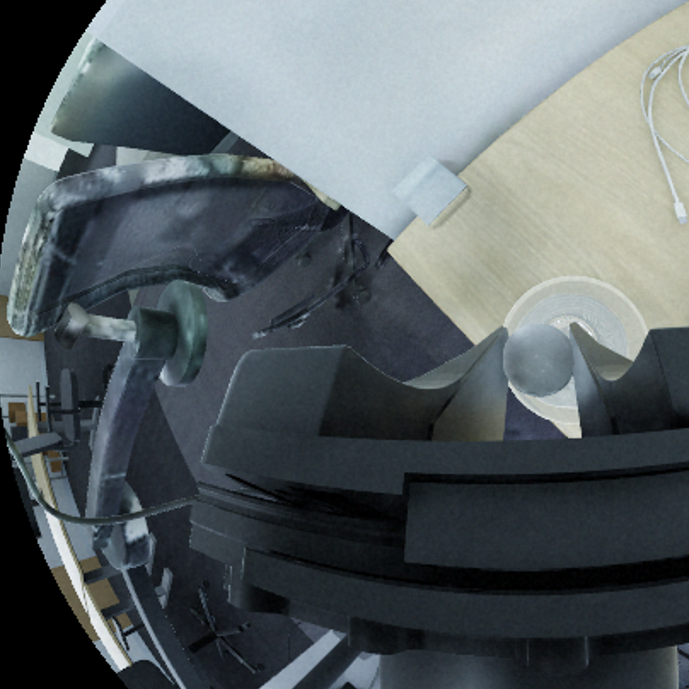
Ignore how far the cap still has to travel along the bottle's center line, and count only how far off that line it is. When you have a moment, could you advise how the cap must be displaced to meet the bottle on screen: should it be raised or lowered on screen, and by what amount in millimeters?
Raised, 6 mm
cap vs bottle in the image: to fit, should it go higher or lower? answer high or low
high
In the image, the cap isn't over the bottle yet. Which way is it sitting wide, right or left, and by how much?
Left, 10 mm
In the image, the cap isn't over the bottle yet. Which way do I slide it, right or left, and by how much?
Right, 10 mm
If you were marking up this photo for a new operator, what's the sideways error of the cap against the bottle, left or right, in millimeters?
Left, 10 mm
